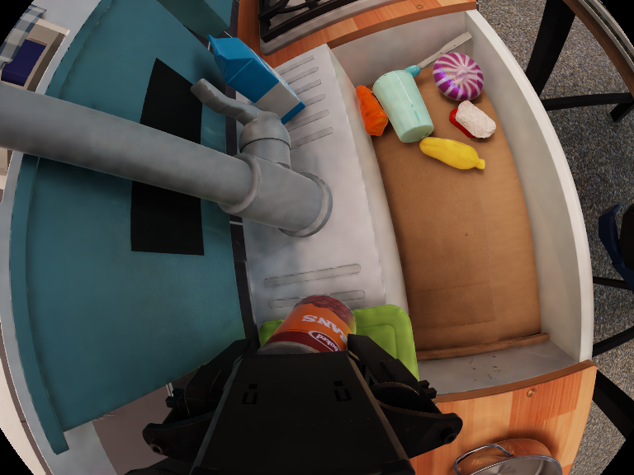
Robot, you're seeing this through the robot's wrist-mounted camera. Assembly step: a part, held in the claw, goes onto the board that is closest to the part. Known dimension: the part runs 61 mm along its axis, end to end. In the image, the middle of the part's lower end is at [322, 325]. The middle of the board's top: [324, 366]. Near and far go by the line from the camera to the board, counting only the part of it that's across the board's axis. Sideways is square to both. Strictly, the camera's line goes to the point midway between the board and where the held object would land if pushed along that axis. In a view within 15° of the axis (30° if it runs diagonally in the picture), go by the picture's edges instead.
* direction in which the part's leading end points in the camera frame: [0.23, -0.13, 0.96]
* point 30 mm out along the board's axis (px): [303, 383]
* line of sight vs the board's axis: 34°
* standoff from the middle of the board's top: 11 mm
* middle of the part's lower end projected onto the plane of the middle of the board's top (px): [329, 321]
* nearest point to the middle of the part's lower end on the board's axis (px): [317, 372]
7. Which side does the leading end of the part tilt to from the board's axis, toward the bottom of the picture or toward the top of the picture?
up
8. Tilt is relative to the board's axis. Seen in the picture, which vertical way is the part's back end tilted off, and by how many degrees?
Down, 17°
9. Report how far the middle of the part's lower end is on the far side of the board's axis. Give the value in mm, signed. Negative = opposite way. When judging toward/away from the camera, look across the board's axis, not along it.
-26
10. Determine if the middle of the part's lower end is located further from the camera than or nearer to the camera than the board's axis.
nearer
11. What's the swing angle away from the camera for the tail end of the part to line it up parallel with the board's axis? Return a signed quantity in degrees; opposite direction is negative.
1
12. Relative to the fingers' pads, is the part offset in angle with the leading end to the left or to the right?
right
